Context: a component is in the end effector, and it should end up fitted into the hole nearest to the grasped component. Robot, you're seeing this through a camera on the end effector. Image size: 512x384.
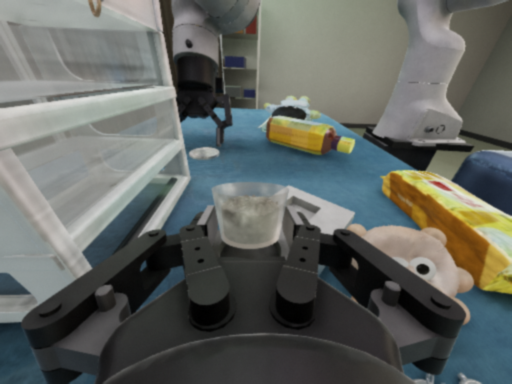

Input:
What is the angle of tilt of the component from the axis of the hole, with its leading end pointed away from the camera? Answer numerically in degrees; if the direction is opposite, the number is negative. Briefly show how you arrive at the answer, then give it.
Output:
If it were straight, the component would be seen about 46° from end-on
It's seen about 65° from end-on
Its back end leans 65 - 46 = 19° away from the camera, so its leading end points toward the camera
So: -19
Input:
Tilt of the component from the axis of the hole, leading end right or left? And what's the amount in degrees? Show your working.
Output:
Leading end at [250, 236]
30 mm back along its center line: [250, 200]
If it were straight, that would be at [250, 206]
The difference has a component of 0.7 px left
At about 1.3 px/mm, that's 0.7 / 1.3 = 0.5 mm
Its back end leans asin(0.5 / 30) = 1° that way, so its leading end points right
So: right, 1 degree
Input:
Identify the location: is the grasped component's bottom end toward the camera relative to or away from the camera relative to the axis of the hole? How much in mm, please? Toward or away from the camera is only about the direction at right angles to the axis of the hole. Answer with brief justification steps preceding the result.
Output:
Leading end at [250, 236], hole at [250, 248]
Gap along the axis ≈ 8.3 mm
Pushed straight in, it lands at [250, 243]
Its miss has a component of 5.6 px away from the camera
Scale that way ≈ 0.91 px/mm
Offset = 5.6 / 0.91 = 6.2 mm
So: away, 6.2 mm
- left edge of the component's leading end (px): [221, 235]
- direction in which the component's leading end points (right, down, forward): [-0.01, 0.98, 0.21]
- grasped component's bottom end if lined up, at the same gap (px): [250, 241]
